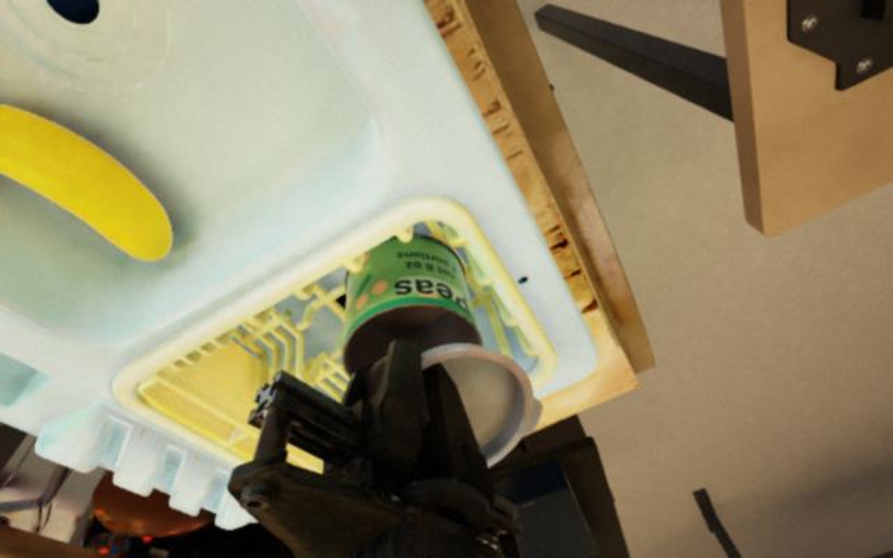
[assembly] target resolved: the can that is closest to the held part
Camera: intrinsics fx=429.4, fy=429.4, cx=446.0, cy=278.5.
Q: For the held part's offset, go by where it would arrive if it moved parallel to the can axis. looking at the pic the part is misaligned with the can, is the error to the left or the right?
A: to the right

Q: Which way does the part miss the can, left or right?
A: right

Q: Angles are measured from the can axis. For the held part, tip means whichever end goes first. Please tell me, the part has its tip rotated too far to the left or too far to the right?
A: Too far to the left.

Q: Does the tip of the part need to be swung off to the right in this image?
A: Yes.

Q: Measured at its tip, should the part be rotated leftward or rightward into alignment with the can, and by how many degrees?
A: Rightward, 8°

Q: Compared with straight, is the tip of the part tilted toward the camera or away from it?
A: The tip is tilted 12° away from the camera.

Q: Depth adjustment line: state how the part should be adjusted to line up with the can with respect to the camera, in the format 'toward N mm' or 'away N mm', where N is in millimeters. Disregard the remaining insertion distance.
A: toward 2 mm

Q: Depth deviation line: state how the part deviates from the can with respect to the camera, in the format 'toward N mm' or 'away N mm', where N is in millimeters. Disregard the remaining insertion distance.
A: away 2 mm
